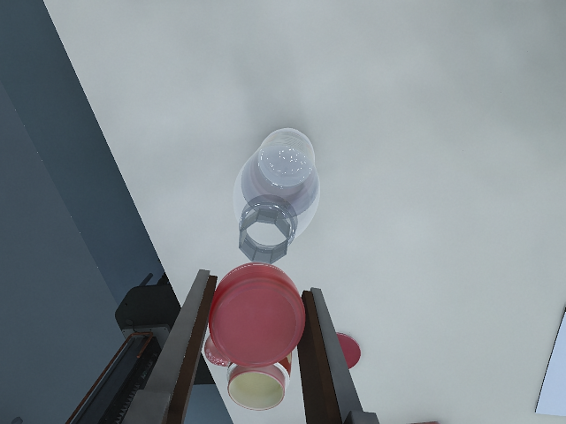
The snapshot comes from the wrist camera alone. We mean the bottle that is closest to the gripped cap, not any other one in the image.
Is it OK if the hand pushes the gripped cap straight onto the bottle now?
Not yet. Swing the gripped cap's back end 7.0° to the left and 21.1° further from the camera, pivoting on its leading end. Move the gripped cap 3.4 mm to the left and 2.0 mm nearer to the camera. Then guide it straight on.
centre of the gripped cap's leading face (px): (256, 302)
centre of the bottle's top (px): (263, 242)
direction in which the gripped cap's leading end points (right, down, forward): [-0.14, -0.08, 0.99]
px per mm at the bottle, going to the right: 2.0
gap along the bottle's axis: 41.3 mm
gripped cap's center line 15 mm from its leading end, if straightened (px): (248, 333)
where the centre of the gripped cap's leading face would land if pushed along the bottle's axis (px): (268, 247)
